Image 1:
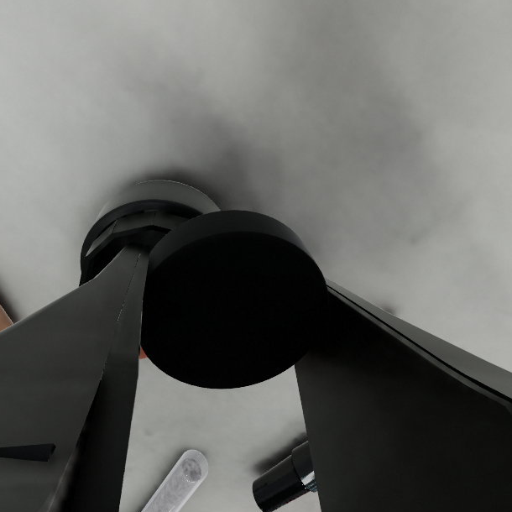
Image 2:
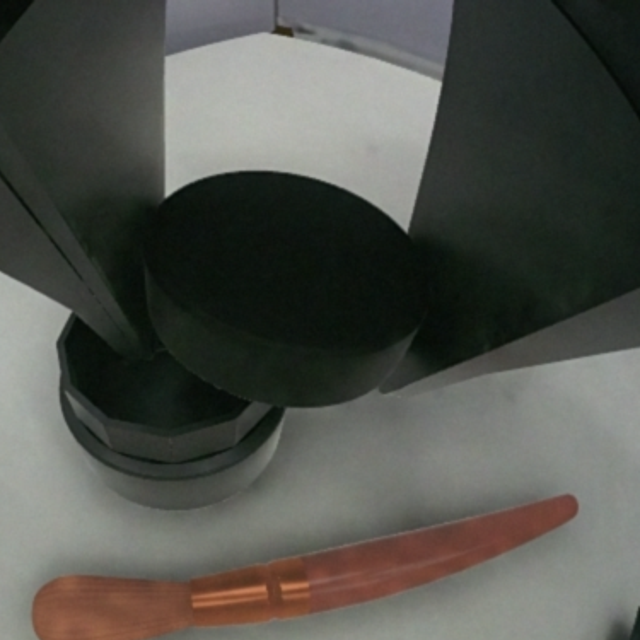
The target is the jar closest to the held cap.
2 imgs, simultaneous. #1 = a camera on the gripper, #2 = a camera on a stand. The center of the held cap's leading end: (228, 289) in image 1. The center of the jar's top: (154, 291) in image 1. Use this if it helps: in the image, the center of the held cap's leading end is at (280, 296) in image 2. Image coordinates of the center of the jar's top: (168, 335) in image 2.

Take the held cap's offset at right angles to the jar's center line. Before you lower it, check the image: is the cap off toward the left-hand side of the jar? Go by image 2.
No
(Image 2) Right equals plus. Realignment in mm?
-19.8 mm
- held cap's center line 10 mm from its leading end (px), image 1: (233, 312)
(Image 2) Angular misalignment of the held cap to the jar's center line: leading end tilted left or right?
left
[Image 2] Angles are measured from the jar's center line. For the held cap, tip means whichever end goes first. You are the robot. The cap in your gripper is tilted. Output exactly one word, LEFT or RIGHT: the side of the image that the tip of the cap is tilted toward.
LEFT
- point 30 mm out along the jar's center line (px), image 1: (138, 377)
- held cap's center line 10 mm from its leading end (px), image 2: (289, 252)
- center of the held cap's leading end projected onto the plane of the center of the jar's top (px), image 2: (278, 313)
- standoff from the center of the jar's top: 4.3 mm
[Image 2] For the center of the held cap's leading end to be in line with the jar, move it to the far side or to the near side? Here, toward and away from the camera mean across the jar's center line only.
near side
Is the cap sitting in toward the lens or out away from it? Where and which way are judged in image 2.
out
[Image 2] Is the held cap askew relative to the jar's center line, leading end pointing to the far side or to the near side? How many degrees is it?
near side, 1 degree
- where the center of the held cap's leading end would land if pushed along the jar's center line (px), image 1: (227, 280)
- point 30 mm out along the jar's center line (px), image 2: (148, 188)
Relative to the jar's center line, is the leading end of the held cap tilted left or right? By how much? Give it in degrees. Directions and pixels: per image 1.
left, 4 degrees
